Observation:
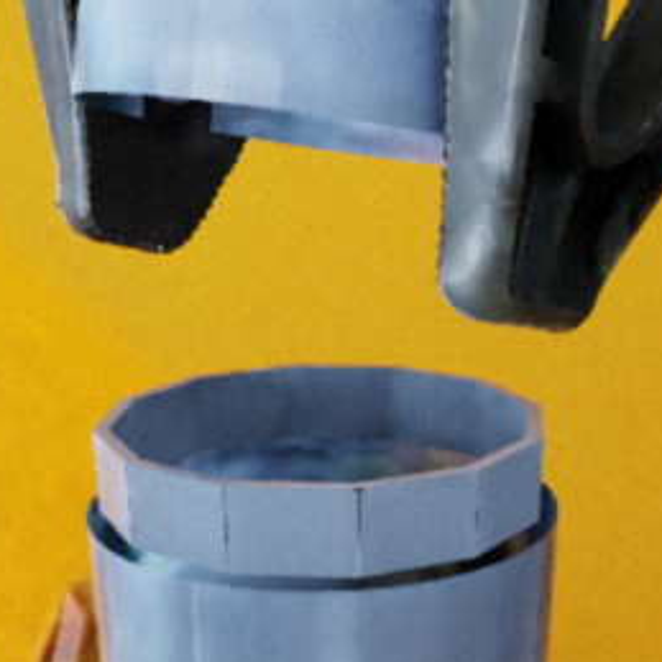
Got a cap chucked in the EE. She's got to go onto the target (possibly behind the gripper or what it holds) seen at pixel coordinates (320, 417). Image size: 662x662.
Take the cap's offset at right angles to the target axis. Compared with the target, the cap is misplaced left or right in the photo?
Right

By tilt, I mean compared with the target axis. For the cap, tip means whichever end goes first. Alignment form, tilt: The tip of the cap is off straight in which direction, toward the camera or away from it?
The tip is off straight by 9° toward the camera.

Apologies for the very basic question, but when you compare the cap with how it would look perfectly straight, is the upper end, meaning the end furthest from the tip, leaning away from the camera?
Yes

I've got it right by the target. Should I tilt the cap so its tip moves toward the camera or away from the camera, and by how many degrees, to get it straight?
Tip away from the camera, 9°

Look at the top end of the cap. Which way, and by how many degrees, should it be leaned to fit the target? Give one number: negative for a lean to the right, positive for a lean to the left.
+9°

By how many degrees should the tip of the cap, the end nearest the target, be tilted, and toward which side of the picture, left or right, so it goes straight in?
9° to the right

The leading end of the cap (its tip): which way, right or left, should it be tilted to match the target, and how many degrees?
Right, 9°

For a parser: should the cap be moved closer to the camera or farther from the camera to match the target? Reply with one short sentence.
It should be moved closer to the camera.

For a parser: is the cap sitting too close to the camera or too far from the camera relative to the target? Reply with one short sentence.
It is too far from the camera.
